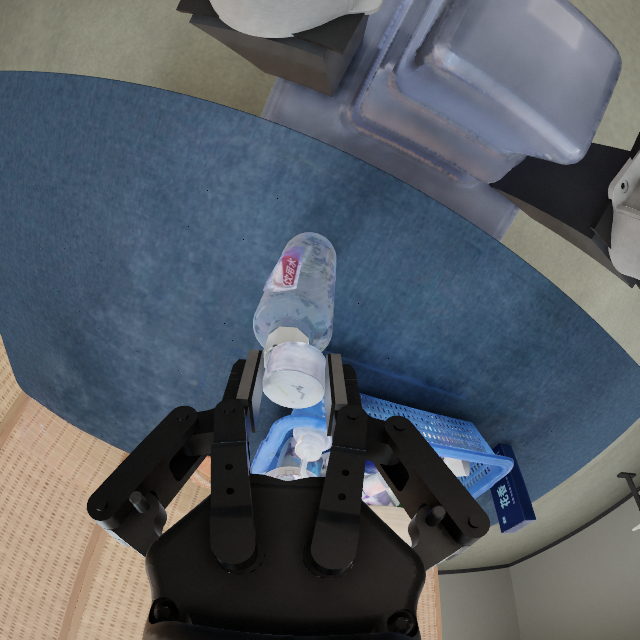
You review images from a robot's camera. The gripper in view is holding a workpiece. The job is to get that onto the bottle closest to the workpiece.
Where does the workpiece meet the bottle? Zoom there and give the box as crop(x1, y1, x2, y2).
crop(220, 280, 360, 420)
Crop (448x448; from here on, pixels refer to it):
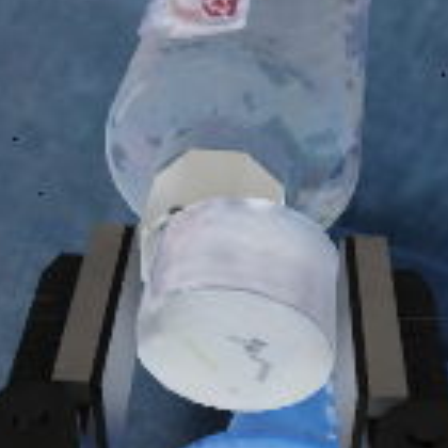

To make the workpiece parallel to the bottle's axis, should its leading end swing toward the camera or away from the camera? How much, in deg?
away, 6°

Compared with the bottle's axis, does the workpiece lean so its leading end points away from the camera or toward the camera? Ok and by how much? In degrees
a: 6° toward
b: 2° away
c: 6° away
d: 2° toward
a

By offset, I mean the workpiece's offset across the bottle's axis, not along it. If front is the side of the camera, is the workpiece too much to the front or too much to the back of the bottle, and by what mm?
Too much to the front, 7.1 mm.

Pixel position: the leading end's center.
(248, 260)

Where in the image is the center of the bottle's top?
(204, 262)

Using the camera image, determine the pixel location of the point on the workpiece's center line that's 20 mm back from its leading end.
(233, 350)

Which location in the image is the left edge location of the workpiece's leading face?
(156, 242)

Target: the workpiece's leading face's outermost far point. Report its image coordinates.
(234, 318)

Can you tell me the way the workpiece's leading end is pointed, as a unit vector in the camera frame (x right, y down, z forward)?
[0.07, -0.64, 0.77]

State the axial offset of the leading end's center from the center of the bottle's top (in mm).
5.0 mm

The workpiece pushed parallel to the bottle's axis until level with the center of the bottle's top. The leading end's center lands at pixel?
(251, 242)

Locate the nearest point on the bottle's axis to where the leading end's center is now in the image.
(200, 281)
